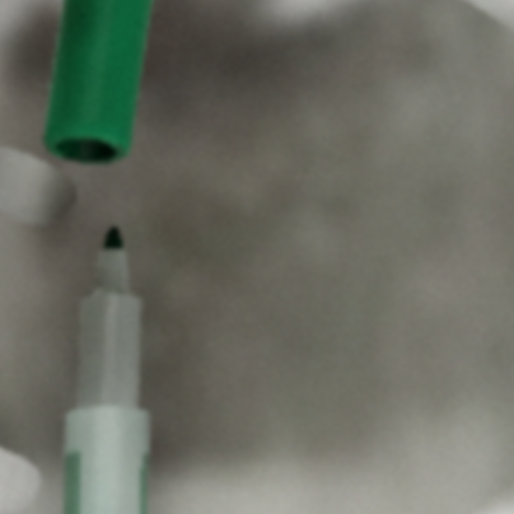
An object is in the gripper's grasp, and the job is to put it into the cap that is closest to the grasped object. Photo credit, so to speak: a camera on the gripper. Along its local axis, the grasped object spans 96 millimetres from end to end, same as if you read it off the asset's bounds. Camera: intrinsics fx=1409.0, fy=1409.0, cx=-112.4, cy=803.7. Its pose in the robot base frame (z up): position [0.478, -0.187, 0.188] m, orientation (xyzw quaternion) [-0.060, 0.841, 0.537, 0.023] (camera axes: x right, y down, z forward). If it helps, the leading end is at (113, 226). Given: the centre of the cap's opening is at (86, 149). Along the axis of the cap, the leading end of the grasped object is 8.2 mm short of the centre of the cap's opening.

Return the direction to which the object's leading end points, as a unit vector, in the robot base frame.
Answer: [0.11, -0.50, -0.86]
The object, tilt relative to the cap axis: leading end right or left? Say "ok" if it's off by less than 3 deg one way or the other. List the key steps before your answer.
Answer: Leading end at (113, 226)
30 mm back along its center line: (105, 487)
If it were straight, that would be at (76, 486)
The difference has a component of 28.4 px right
At about 8.46 px/mm, that's 28.4 / 8.46 = 3.4 mm
Its back end leans asin(3.4 / 30) = 7° that way, so its leading end points left
Answer: Left
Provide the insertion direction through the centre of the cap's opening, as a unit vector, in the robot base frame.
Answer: [0.00, -0.54, -0.84]
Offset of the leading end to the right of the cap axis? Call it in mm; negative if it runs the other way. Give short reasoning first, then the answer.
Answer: Leading end at (113, 226), cap at (86, 149)
Gap along the axis ≈ 8.2 mm
Pushed straight in, it lands at (124, 153)
Its miss has a component of 38.2 px right
Scale that way ≈ 8.66 px/mm
Offset = 38.2 / 8.66 = 4.4 mm
Answer: 4.4
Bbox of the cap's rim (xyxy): [55, 138, 117, 160]
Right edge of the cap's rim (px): (117, 152)
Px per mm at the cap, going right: 8.6
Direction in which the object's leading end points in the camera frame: [0.02, -1.00, -0.09]
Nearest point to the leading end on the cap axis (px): (75, 222)
